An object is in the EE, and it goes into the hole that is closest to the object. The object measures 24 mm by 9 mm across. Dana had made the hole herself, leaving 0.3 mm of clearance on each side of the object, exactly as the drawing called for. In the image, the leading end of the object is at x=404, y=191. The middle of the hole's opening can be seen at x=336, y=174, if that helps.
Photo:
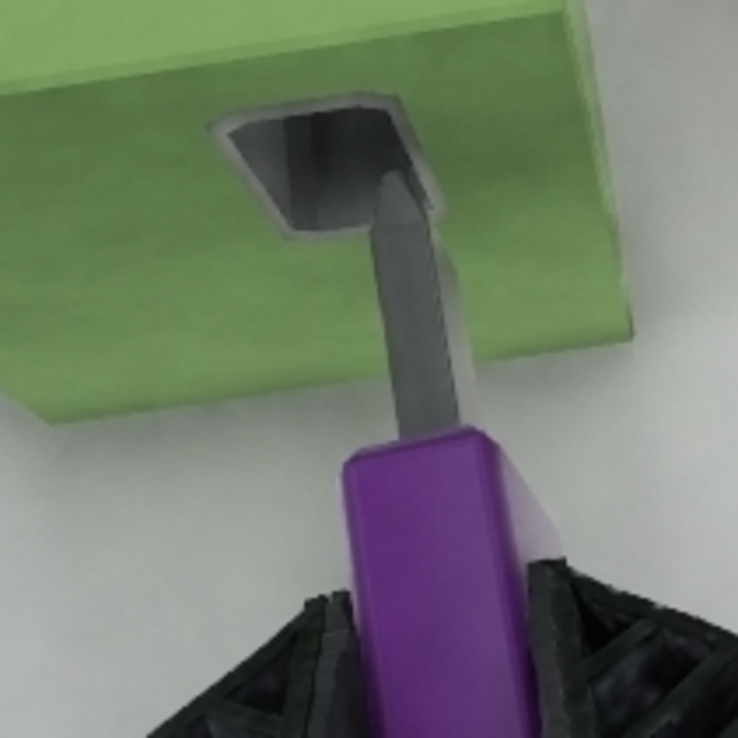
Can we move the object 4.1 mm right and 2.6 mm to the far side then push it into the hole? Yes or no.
No. That move goes the wrong way. Tilt the object's back end 3° left and 5° to the far side, pivoting on its leading end. Twist it 3° clockwise, as seen from its back end. Move the object 4.1 mm left and 2.6 mm to the far side. Then slide it straight in.
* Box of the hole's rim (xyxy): [221, 101, 436, 235]
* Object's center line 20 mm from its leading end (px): x=456, y=520
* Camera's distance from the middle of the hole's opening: 14.6 cm
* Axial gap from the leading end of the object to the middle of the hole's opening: 2.3 mm
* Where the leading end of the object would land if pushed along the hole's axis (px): x=400, y=154
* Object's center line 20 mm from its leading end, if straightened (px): x=440, y=529
